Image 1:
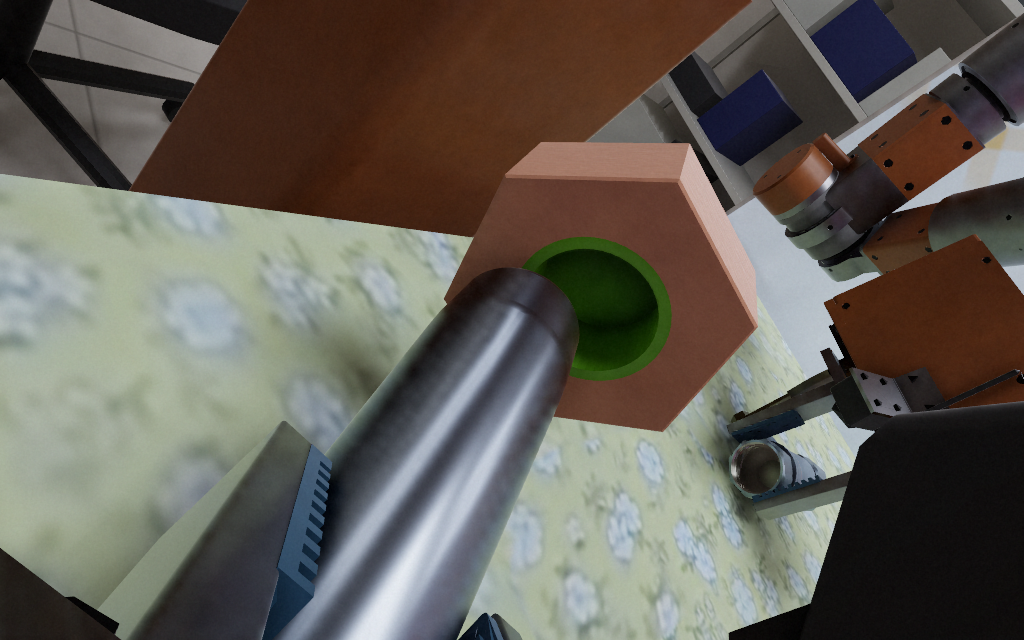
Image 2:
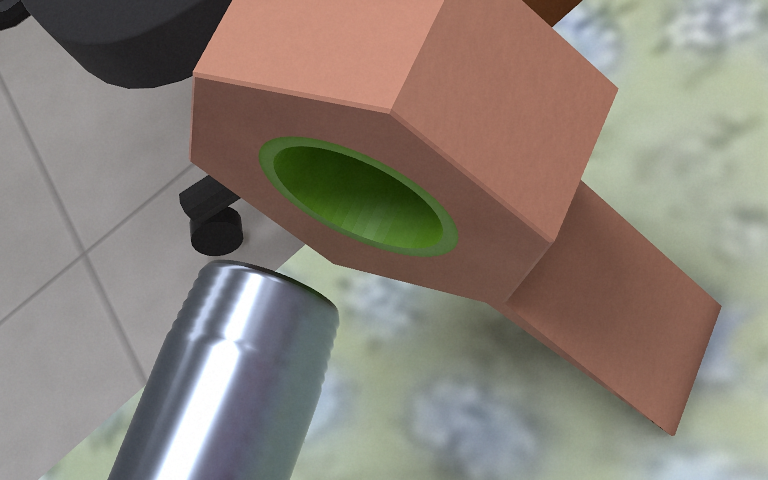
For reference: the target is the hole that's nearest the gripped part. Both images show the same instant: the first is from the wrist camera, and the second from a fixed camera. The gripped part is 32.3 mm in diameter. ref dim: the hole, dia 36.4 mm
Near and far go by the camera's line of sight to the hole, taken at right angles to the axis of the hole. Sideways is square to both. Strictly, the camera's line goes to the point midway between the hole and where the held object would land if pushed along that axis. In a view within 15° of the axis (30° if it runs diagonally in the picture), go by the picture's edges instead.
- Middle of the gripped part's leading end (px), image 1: [520, 319]
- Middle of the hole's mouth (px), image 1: [588, 312]
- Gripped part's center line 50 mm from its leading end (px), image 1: [428, 471]
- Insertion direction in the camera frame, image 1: [0.30, -0.47, 0.83]
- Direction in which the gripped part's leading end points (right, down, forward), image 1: [0.34, -0.54, 0.77]
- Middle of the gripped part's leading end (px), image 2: [272, 290]
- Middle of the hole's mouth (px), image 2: [357, 199]
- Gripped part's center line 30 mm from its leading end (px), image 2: [218, 431]
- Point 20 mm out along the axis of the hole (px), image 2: [315, 286]
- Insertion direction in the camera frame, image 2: [0.40, -0.85, 0.36]
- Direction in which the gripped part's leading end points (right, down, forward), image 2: [0.32, -0.89, 0.31]
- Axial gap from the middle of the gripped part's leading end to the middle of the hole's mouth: 20.6 mm
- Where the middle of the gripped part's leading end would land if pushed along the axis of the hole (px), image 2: [315, 204]
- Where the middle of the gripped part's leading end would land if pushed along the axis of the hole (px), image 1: [543, 282]
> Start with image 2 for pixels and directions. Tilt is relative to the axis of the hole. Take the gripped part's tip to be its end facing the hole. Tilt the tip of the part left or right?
Right
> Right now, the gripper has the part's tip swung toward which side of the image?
Left
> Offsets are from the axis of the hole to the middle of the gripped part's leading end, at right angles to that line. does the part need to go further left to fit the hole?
no
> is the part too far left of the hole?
yes
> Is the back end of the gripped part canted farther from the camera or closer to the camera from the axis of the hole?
Farther
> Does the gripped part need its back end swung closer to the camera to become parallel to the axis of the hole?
Yes
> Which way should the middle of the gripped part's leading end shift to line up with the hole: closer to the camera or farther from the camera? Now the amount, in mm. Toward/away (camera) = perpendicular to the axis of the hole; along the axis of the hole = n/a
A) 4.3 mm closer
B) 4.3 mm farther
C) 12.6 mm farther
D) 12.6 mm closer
D
